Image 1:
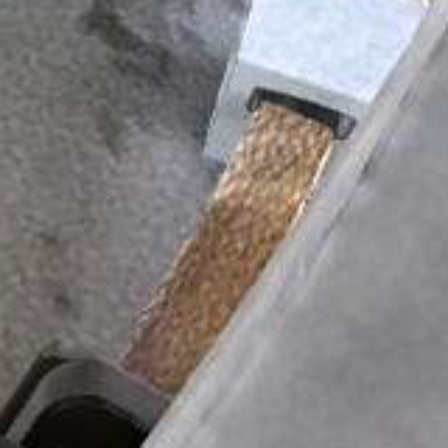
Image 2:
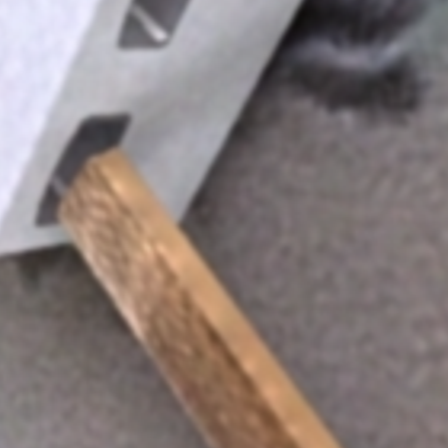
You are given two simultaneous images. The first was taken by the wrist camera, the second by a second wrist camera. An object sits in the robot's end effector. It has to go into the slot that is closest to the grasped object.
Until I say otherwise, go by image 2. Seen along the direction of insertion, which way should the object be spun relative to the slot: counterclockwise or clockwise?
It should be spun clockwise.
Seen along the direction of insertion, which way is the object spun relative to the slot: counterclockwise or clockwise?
It's spun counterclockwise.
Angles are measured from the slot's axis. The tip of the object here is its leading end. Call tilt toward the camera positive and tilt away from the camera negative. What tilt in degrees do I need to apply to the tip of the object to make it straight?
-14°
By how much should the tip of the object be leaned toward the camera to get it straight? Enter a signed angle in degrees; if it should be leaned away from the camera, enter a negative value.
-14°
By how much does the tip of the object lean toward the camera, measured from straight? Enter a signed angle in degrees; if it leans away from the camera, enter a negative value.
14°
